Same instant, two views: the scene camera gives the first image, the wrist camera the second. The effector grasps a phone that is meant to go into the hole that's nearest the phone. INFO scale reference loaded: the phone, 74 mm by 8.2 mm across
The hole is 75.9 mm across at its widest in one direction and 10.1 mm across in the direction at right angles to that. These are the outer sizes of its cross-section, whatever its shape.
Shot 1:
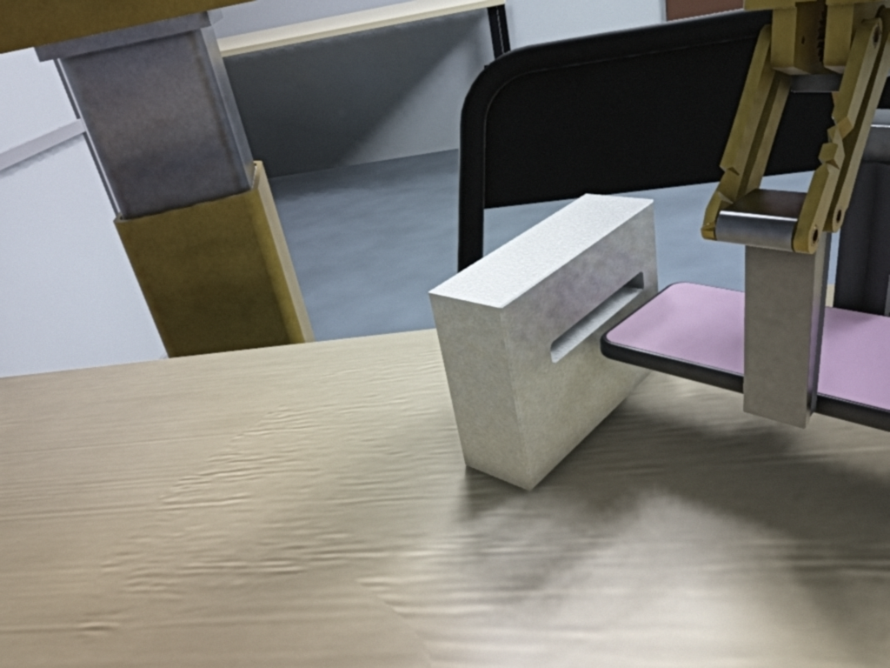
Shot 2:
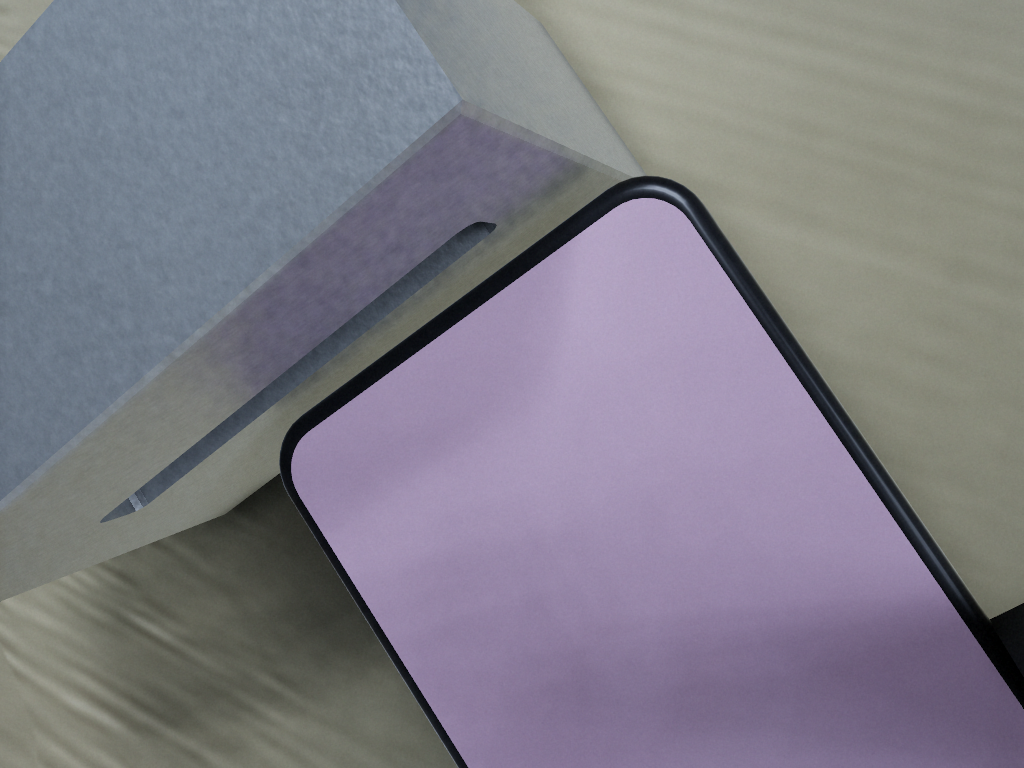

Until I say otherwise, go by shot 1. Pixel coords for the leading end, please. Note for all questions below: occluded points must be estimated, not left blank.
x=635, y=315
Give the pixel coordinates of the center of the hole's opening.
x=600, y=314
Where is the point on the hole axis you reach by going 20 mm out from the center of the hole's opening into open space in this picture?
x=641, y=322
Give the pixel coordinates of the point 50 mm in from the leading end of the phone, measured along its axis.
x=742, y=337
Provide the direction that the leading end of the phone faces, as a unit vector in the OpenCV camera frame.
[-0.73, -0.21, 0.66]
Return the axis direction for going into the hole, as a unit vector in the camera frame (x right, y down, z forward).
[-0.73, -0.19, 0.66]
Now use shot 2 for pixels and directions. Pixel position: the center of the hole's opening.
x=284, y=385
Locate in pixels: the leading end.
x=450, y=308
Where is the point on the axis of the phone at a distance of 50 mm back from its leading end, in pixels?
x=644, y=606
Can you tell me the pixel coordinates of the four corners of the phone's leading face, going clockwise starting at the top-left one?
x=272, y=433, x=636, y=164, x=645, y=171, x=298, y=426
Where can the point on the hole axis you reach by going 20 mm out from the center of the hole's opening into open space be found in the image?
x=359, y=504
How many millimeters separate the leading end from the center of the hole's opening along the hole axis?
3.5 mm
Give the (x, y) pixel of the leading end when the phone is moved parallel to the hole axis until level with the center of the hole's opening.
x=437, y=288
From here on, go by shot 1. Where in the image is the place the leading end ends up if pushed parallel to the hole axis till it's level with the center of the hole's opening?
x=629, y=313
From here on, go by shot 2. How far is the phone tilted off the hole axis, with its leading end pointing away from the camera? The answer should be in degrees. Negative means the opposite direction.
-1
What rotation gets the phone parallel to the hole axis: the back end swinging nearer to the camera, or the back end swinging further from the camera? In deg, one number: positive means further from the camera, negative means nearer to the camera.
-1
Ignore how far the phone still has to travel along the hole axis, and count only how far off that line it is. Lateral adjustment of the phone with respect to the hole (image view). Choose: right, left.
Left
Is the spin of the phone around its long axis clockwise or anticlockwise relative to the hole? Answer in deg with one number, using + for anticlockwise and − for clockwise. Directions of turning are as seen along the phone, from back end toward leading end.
-3
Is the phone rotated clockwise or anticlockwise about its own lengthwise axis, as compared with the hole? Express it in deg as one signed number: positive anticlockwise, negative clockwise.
-3
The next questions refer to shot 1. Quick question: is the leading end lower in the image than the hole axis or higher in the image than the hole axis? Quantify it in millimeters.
Higher, 2.8 mm
